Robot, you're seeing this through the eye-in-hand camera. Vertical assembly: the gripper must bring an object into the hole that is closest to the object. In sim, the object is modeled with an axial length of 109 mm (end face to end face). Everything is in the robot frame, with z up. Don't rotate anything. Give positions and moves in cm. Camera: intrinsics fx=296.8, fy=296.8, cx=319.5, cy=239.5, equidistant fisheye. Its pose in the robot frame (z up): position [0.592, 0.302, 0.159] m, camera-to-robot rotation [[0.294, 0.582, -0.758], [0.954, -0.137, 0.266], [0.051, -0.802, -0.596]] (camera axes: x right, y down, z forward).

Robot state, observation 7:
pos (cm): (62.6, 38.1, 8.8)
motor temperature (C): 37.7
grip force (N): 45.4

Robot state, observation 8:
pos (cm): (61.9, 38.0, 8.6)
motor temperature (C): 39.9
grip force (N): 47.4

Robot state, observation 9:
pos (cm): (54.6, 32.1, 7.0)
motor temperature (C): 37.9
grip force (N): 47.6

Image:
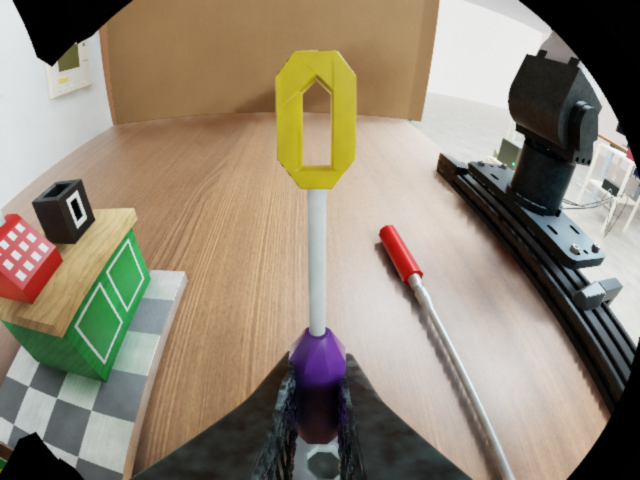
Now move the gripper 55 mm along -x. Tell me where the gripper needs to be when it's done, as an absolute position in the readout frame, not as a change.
(49.1, 32.1, 7.0)
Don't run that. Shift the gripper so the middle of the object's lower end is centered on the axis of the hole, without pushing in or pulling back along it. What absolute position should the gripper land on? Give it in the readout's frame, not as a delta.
(55.3, 32.4, 7.0)
